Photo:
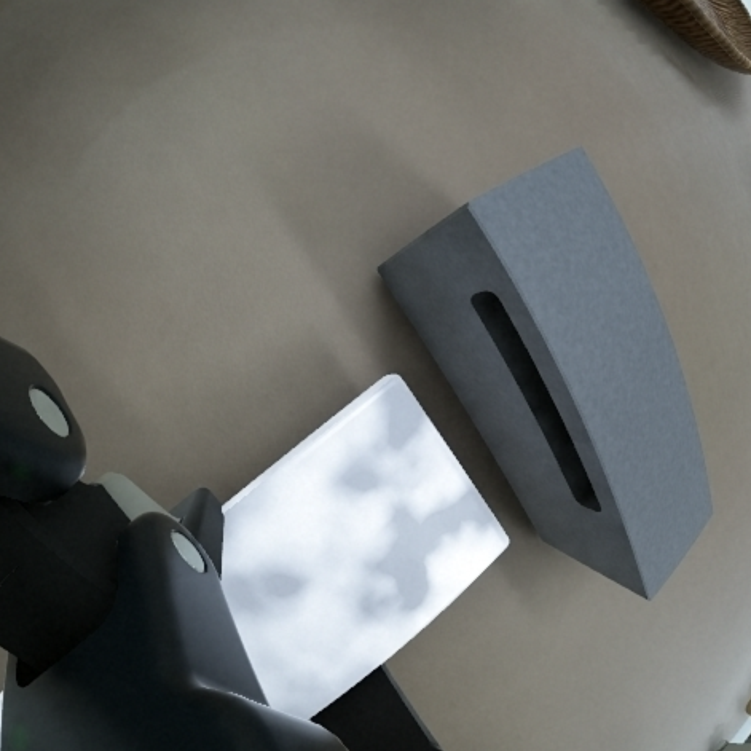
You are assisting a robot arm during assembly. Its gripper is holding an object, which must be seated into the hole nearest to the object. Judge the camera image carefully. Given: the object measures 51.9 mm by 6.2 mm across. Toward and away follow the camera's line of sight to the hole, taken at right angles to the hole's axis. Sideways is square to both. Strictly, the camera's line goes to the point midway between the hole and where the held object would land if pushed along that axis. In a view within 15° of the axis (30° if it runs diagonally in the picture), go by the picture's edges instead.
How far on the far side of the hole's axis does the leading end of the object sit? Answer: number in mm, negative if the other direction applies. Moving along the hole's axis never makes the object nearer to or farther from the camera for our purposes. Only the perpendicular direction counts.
17.3

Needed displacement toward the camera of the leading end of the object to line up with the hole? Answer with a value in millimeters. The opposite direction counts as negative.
17.3

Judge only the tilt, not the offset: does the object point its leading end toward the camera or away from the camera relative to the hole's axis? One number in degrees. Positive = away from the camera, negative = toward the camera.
5

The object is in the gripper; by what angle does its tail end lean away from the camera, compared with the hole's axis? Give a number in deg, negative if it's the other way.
-5

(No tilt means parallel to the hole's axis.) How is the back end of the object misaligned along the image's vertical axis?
Tilted down

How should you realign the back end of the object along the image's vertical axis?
Tilt it up

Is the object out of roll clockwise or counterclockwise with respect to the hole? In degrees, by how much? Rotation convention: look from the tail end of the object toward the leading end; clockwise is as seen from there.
counterclockwise, 2°

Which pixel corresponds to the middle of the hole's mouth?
[546, 414]

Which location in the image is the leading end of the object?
[457, 464]

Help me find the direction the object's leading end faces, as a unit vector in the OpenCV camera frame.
[0.74, -0.61, 0.28]

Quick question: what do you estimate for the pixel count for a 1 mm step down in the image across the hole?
5.0

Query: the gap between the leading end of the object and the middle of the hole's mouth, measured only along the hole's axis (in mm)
16.1 mm

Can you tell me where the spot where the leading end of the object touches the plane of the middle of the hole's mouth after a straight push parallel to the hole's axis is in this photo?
[506, 421]
